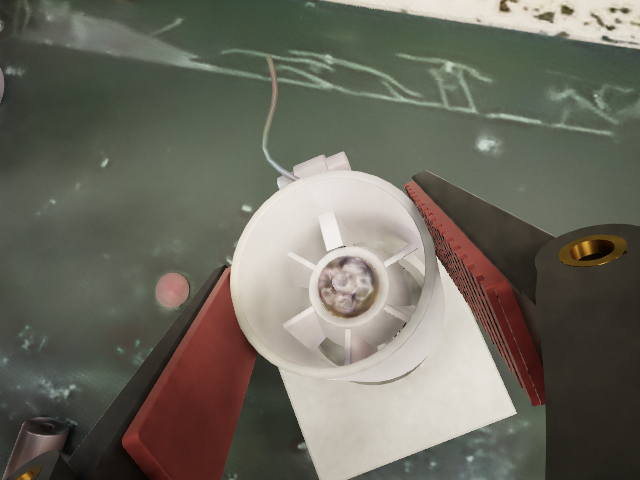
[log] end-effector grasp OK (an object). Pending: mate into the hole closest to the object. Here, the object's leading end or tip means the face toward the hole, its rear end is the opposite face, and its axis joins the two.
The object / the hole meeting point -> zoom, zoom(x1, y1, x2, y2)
zoom(200, 170, 510, 480)
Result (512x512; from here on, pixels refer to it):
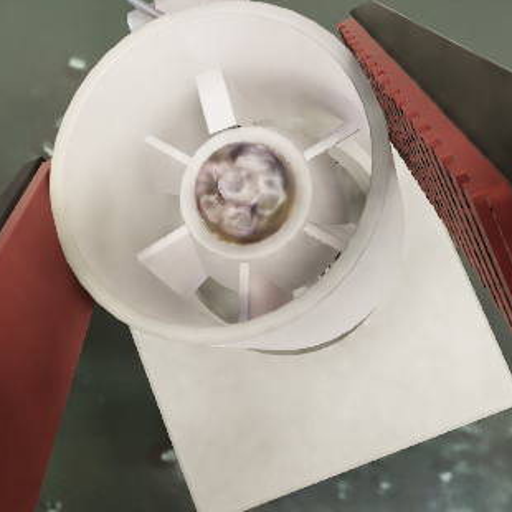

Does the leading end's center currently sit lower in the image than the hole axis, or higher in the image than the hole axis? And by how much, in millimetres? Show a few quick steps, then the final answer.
Leading end at (279, 222), hole at (281, 241)
Gap along the axis ≈ 21.0 mm
Pushed straight in, it lands at (276, 220)
Its miss has a component of 21.1 px toward the top of the picture
Scale that way ≈ 3.9 px/mm
Offset = 21.1 / 3.9 = 5.4 mm
Answer: higher, 5.4 mm

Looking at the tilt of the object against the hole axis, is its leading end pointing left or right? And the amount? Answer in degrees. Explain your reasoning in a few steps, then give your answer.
Leading end at (279, 222)
50 mm back along its center line: (215, 166)
If it were straight, that would be at (290, 231)
The difference has a component of 74.4 px left
At about 6.15 px/mm, that's 74.4 / 6.15 = 12.1 mm
Its rear end leans asin(12.1 / 50) = 14° that way, so its leading end points right
Answer: right, 14°

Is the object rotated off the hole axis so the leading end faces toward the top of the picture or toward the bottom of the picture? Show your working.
Leading end at (279, 222)
50 mm back along its center line: (215, 166)
If it were straight, that would be at (290, 231)
The difference has a component of 65.3 px toward the top of the picture
At about 6.18 px/mm, that's 65.3 / 6.18 = 10.6 mm
Its rear end leans asin(10.6 / 50) = 12° that way, so its leading end points toward the bottom of the picture
Answer: down
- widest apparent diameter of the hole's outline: 226 px
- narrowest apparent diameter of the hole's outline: 220 px
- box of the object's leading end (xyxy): [165, 108, 404, 349]
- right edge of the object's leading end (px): (405, 216)
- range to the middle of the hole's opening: 18.5 cm
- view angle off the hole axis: 4°
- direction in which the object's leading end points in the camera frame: [0.32, 0.32, 0.89]
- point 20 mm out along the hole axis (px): (284, 246)
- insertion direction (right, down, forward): [0.08, 0.12, 0.99]
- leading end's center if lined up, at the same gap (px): (285, 246)
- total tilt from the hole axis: 19°
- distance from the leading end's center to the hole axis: 5.6 mm
